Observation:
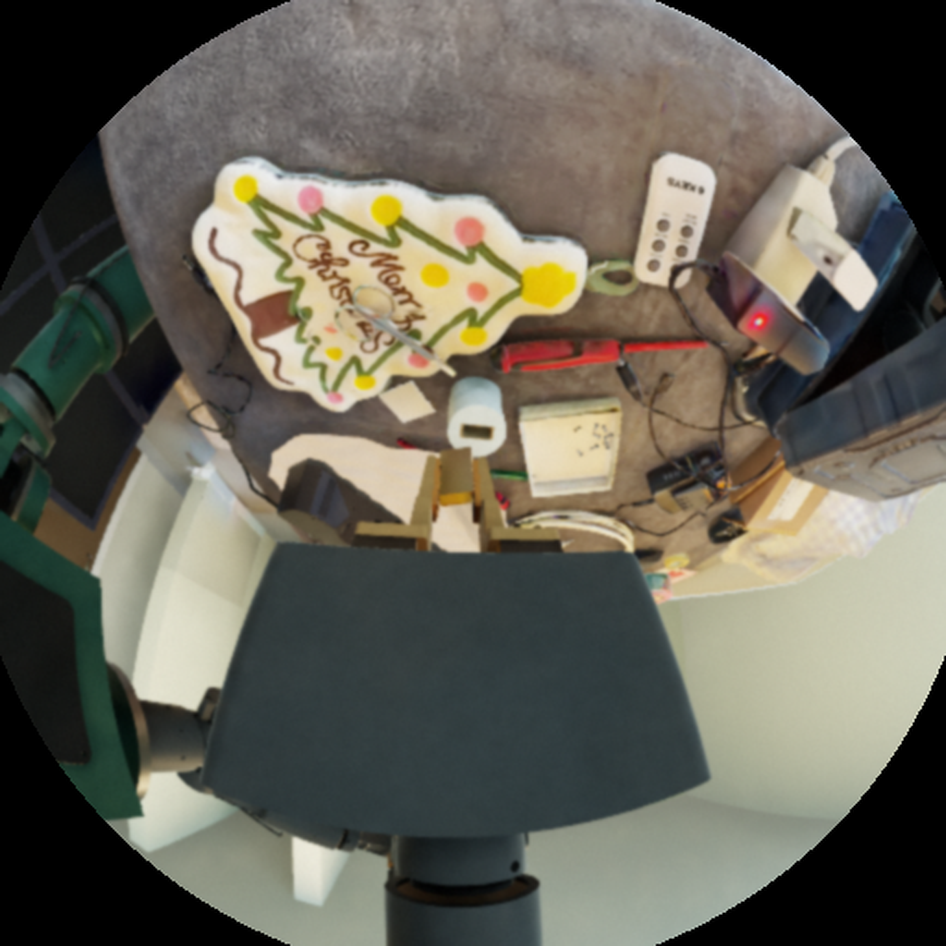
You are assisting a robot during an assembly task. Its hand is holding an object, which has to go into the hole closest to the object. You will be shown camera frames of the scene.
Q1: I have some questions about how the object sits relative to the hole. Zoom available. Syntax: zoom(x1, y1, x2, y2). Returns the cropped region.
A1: zoom(380, 330, 570, 520)
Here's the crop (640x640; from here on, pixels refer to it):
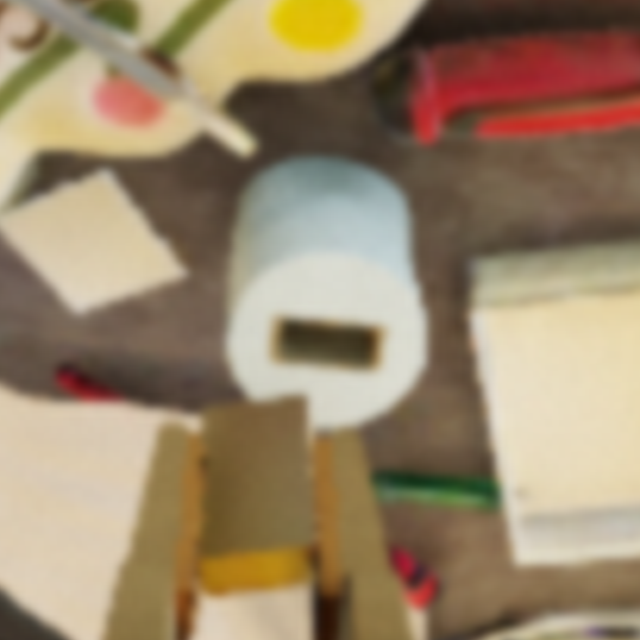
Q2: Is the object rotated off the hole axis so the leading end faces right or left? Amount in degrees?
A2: left, 1 degree
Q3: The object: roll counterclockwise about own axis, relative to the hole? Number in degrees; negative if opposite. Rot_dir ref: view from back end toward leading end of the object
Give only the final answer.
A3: 14
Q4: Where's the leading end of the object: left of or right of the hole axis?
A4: left
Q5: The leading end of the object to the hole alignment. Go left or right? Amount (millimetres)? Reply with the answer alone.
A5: right, 13 mm
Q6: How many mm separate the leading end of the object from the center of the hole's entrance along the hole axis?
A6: Can't tell exactly from this far: about 26 to 50 mm. A closer look would settle it.
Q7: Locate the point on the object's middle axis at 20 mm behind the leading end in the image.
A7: x=259, y=487
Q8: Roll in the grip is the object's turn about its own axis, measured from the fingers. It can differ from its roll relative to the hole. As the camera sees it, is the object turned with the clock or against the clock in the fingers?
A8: against
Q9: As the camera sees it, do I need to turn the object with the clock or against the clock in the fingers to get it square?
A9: with
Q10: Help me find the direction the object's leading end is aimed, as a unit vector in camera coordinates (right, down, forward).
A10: [-0.05, -0.57, 0.82]
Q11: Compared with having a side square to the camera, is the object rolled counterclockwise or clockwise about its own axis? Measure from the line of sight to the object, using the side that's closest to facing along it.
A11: counterclockwise
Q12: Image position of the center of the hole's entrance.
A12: x=327, y=344
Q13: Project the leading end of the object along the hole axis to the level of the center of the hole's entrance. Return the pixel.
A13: x=258, y=328
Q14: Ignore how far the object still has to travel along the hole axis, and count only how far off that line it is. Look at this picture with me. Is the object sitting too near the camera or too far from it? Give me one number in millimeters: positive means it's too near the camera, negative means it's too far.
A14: +4 mm
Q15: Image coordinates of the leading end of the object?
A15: x=258, y=418
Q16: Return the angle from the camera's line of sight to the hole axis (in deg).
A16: 28 degrees
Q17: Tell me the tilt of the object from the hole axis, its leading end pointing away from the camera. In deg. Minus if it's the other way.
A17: 0
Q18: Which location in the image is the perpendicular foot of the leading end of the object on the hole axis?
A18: x=336, y=435
